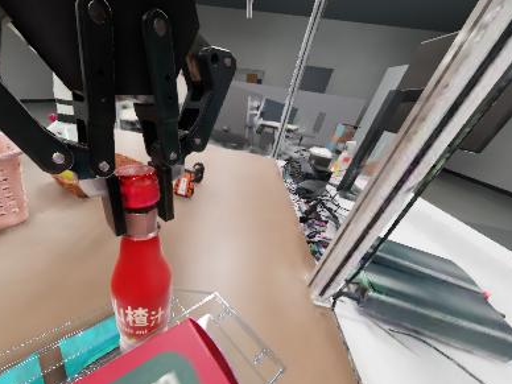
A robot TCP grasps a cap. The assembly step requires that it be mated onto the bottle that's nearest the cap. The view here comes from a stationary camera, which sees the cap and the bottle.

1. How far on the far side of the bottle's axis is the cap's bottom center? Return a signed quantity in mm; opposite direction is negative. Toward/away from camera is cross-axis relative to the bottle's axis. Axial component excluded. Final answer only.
1.7

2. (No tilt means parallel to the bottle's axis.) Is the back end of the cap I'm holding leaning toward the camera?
No.

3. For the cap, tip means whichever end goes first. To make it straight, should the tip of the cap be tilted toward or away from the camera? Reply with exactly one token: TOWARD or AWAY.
AWAY

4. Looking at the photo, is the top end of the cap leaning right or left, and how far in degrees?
Left, 5°

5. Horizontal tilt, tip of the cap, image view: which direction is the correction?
Left
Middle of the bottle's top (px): [139, 205]
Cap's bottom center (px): [138, 198]
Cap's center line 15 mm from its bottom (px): [135, 176]
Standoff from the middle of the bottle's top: 4.4 mm
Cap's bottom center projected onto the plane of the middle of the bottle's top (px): [138, 204]
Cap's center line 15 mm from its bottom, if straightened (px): [137, 176]
